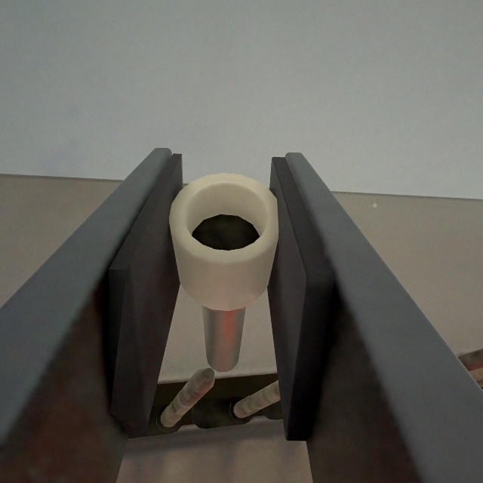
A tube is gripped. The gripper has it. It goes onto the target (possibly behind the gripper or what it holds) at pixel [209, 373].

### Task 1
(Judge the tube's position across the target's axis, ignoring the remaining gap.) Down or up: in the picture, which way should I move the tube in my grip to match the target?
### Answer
down
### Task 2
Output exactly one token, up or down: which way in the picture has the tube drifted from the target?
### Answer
up
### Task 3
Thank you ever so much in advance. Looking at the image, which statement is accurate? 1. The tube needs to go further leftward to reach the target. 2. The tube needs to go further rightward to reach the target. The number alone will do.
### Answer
1
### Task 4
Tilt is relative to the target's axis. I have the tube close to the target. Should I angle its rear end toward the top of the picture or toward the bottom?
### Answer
Bottom
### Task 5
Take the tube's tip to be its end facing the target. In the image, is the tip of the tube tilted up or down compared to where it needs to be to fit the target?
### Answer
down
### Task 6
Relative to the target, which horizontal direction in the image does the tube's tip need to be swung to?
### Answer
Left
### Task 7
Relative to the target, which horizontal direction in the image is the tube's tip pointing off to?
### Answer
Right
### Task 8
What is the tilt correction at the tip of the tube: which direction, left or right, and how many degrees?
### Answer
Left, 12°
